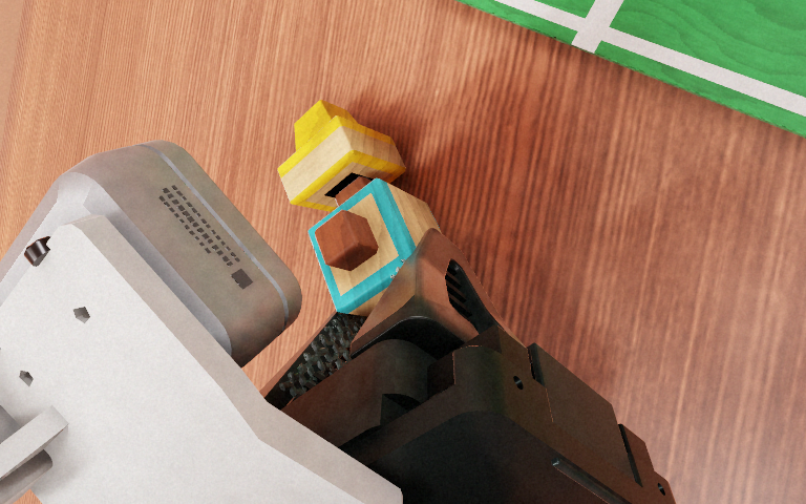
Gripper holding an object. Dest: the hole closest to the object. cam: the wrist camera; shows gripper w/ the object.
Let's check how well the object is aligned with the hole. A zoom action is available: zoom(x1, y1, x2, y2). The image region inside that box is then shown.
zoom(290, 160, 480, 350)
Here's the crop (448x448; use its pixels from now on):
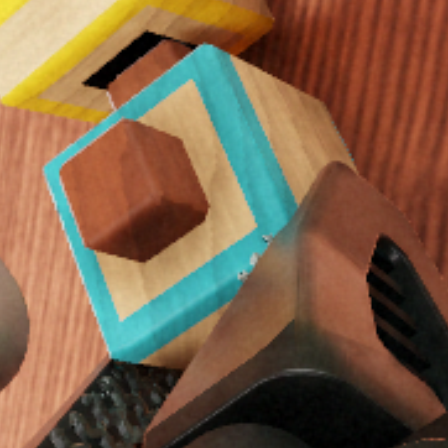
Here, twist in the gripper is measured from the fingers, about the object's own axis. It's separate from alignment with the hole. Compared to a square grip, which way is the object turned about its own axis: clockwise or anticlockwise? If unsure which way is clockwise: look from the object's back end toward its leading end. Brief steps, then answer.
Across its leading end, its midline runs from (126, 95) to (193, 44)
Square in the fingers, that would run from (129, 96) to (190, 42)
So it's rolled about 6° clockwise
Answer: clockwise
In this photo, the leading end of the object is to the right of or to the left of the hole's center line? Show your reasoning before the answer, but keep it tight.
Leading end at (159, 70), hole at (143, 66)
Gap along the axis ≈ 1.8 mm
Pushed straight in, it lands at (155, 60)
Its miss has a component of 12.8 px to the right
Scale that way ≈ 6.73 px/mm
Offset = 12.8 / 6.73 = 1.9 mm
Answer: right
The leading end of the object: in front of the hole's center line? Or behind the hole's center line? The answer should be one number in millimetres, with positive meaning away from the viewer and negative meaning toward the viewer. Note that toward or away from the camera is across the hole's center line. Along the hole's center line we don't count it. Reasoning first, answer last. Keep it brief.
Leading end at (159, 70), hole at (143, 66)
Gap along the axis ≈ 1.8 mm
Pushed straight in, it lands at (155, 60)
Its miss has a component of 0.7 px toward the viewer
Scale that way ≈ 3.16 px/mm
Offset = 0.7 / 3.16 = 0.2 mm
Answer: -0.2
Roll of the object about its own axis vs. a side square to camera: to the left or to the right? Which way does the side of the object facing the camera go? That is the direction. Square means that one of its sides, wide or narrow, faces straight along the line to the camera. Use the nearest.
left
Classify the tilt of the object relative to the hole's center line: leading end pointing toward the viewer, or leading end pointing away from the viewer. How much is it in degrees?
5° away
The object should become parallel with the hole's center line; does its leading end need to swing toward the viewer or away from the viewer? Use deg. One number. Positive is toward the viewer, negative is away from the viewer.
5
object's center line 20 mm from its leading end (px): (206, 180)
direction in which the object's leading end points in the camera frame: [-0.37, -0.83, 0.42]
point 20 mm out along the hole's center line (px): (192, 180)
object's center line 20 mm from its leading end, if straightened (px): (208, 185)
